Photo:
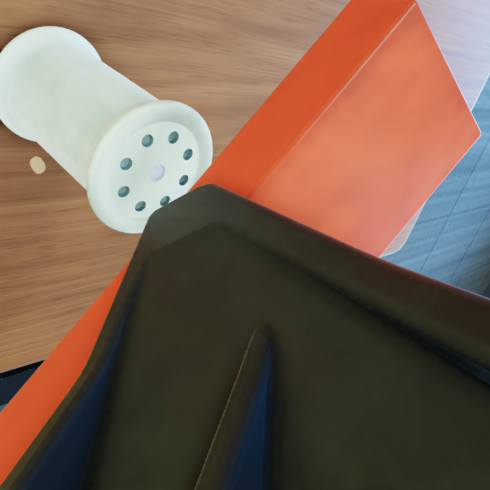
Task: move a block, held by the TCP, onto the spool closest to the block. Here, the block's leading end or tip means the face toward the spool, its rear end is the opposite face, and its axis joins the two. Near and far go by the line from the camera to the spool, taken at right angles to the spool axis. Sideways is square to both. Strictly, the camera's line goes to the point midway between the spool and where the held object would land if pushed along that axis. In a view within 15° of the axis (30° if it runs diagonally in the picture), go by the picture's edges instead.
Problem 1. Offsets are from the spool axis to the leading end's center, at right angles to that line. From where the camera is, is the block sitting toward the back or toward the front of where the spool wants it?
front
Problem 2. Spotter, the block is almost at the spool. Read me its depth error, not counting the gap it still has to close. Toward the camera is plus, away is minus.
+3 mm
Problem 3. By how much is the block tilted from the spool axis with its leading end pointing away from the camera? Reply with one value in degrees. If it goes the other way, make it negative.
18
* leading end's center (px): (225, 259)
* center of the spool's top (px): (157, 172)
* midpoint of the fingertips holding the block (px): (245, 250)
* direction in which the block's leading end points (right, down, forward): [-0.48, -0.38, 0.79]
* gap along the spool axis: 29 mm
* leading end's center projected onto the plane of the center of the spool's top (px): (135, 181)
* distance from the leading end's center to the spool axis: 5 mm
